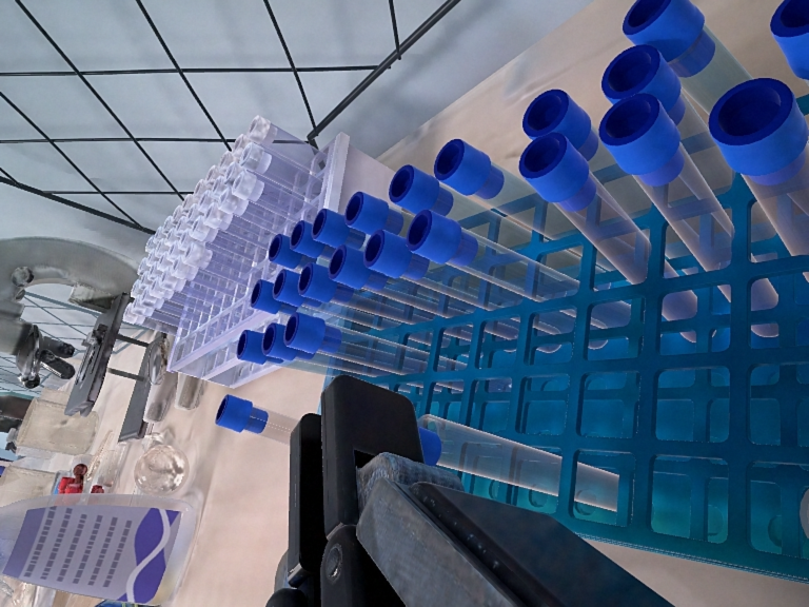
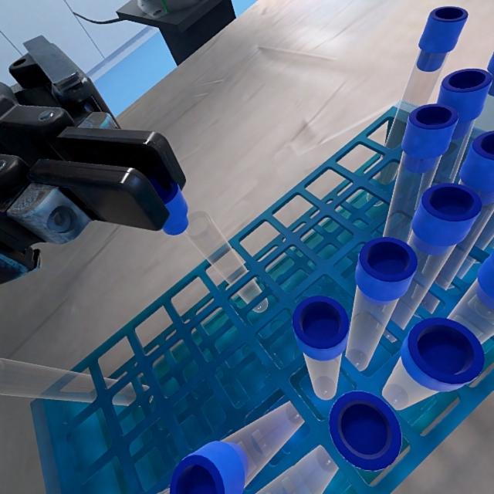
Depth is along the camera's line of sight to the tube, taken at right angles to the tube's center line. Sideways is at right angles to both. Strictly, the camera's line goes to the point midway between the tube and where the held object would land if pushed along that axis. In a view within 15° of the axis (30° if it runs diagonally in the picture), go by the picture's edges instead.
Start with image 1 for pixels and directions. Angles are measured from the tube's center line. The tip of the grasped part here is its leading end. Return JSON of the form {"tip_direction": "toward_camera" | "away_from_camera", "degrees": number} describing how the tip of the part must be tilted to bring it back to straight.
{"tip_direction": "away_from_camera", "degrees": 10}

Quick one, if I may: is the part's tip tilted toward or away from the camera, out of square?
Toward

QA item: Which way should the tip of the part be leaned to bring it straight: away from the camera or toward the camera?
The tip should be leaned 10° away from the camera.

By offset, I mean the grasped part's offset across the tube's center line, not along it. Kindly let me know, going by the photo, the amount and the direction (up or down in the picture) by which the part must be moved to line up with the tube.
Up, 3.4 mm

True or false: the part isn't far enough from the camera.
True

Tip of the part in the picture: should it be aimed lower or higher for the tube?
higher
